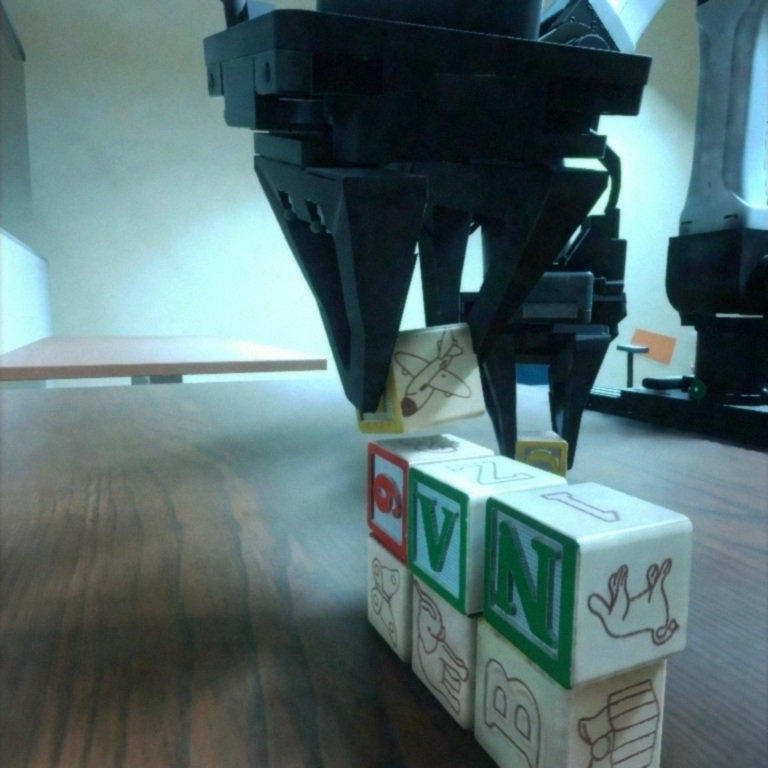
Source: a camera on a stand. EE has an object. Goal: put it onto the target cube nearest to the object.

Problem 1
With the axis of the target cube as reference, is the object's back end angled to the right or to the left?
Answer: Left

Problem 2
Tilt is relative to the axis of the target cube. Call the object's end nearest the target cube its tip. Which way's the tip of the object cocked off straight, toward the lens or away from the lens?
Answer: Toward

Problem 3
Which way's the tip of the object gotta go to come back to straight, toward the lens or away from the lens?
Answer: Away

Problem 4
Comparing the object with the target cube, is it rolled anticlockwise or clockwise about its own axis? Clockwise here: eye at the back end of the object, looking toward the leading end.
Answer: Anticlockwise

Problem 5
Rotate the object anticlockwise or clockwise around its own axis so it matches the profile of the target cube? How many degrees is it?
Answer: Clockwise, 4°

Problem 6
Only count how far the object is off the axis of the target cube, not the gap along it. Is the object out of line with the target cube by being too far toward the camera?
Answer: No

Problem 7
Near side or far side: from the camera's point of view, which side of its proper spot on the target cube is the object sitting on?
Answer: Far side

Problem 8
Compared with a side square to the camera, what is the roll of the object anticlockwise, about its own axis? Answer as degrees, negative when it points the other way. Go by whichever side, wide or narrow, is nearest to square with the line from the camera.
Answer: 31

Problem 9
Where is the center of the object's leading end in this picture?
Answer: (420, 425)

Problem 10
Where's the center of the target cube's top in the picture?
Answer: (429, 444)

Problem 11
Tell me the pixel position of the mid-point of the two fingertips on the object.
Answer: (407, 398)

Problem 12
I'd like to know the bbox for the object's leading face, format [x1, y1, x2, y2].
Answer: [359, 416, 486, 434]

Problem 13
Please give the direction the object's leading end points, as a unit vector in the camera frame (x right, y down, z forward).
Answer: [0.16, 0.99, 0.01]

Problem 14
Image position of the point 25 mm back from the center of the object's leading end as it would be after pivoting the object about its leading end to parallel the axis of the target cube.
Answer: (422, 347)

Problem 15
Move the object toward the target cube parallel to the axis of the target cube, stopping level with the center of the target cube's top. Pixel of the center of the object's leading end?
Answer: (420, 440)

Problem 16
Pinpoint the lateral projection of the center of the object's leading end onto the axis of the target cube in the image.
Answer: (429, 428)

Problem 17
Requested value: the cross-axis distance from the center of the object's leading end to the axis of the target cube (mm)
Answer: 6.2 mm
